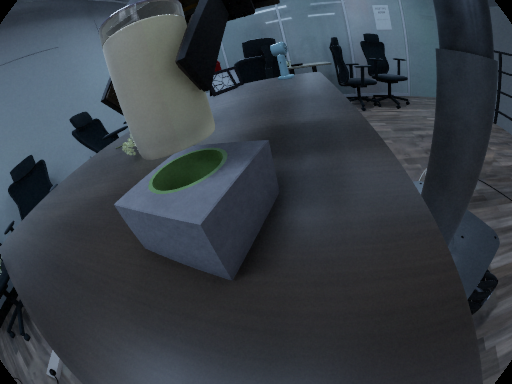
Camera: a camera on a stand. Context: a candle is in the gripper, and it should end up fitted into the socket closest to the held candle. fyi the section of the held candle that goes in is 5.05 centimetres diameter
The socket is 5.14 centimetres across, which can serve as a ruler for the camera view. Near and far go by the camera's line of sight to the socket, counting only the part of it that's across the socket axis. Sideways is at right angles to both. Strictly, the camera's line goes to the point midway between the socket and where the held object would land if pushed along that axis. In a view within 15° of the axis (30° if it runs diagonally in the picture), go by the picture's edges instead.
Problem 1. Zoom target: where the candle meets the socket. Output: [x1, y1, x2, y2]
[80, 0, 350, 270]
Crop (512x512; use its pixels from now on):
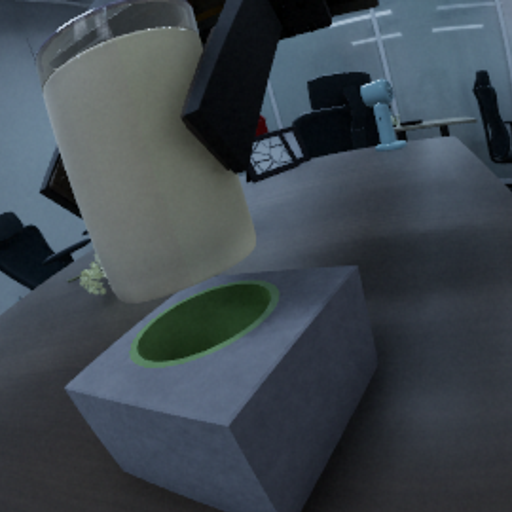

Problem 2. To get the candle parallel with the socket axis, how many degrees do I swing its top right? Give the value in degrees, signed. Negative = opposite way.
-1.0

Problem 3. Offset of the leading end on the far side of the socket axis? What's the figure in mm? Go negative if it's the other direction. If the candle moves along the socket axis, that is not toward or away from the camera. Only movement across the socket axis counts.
-2
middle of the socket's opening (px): (201, 317)
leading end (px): (186, 268)
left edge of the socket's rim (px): (137, 348)
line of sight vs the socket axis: 68.9 degrees
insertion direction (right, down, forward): [0.23, 0.80, 0.56]
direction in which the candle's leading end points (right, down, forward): [0.22, 0.81, 0.54]

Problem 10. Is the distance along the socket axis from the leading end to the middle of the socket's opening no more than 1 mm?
no
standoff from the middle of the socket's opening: 19 mm
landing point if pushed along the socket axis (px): (207, 317)
